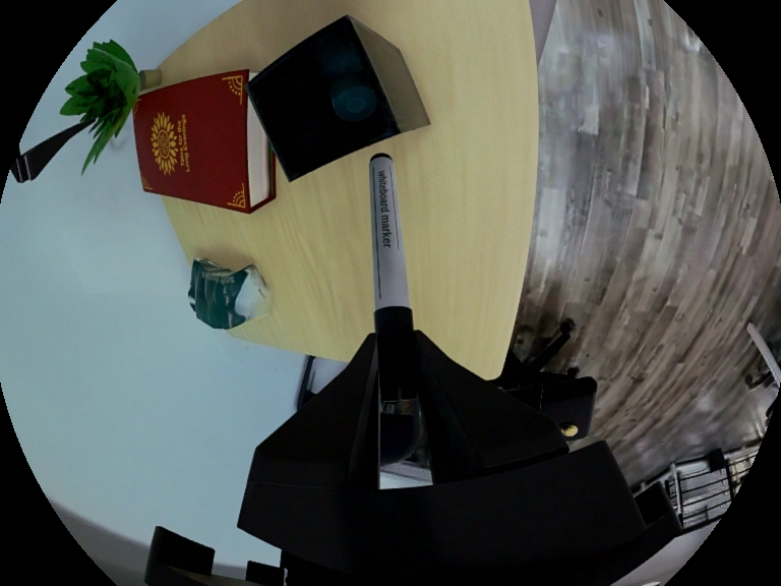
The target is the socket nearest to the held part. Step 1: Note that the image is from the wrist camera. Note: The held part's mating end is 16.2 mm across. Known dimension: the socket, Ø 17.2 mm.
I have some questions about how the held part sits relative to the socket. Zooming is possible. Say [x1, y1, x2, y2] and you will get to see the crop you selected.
[290, 10, 520, 240]
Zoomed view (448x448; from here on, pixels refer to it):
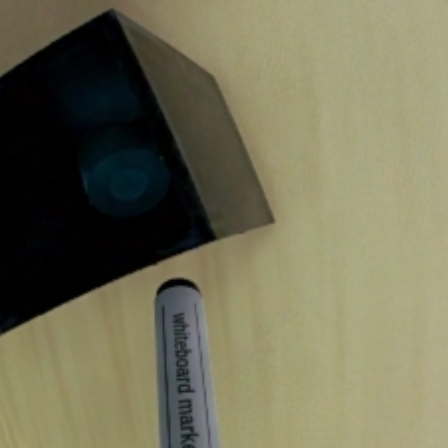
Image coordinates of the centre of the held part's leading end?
[178, 292]
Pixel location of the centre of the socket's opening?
[129, 184]
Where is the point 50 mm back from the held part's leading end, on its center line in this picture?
[186, 405]
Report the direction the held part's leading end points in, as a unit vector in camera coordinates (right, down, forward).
[-0.07, -0.91, 0.40]
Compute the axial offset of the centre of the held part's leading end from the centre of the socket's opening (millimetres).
87.2 mm
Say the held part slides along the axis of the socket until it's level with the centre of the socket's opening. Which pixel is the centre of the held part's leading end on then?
[128, 172]
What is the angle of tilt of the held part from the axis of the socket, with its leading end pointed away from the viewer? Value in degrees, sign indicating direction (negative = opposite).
7
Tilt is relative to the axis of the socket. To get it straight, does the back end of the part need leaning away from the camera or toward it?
Away from the camera
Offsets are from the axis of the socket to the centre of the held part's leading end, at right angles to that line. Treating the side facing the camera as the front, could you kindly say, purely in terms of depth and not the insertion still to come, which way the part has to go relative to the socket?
Toward the back
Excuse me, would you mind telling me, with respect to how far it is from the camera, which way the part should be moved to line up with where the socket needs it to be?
Farther from the camera
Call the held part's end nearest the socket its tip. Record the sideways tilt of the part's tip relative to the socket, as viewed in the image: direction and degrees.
Right, 11°
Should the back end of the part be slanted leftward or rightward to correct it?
It should be slanted rightward.
